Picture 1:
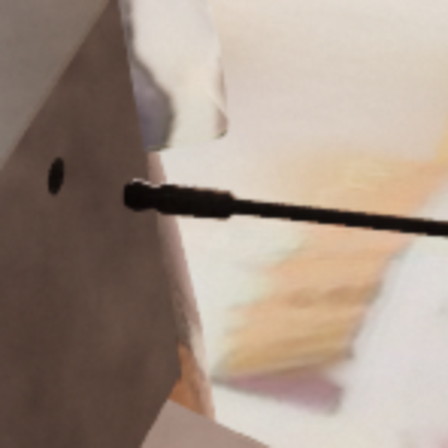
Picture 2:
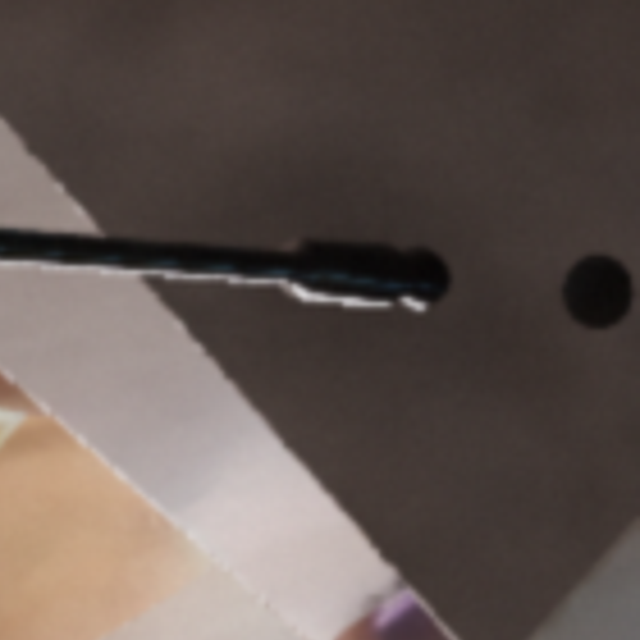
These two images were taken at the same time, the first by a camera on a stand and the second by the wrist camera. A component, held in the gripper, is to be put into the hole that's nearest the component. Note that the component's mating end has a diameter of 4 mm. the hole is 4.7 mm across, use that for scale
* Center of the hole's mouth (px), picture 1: (56, 176)
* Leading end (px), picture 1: (124, 194)
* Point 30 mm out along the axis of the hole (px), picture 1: (288, 217)
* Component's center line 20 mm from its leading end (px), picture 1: (279, 211)
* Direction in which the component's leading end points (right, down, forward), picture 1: [-0.93, -0.09, 0.36]
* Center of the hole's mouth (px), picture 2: (597, 291)
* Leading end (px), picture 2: (433, 278)
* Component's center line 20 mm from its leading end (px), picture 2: (230, 262)
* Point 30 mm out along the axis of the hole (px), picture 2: (292, 236)
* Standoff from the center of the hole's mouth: 6 mm
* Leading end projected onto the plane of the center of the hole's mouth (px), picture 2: (492, 288)
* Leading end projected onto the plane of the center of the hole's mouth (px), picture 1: (77, 185)
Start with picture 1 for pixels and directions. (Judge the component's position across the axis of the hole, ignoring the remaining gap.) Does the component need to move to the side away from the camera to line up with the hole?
No
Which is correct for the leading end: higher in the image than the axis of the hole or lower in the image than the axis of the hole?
Lower
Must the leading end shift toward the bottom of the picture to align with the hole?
No
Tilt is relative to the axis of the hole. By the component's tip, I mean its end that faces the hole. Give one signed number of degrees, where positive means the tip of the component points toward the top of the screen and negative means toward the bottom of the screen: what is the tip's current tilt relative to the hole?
-3
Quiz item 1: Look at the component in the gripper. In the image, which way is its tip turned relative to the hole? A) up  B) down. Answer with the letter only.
B
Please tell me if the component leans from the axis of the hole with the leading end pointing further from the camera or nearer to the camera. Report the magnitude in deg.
0°
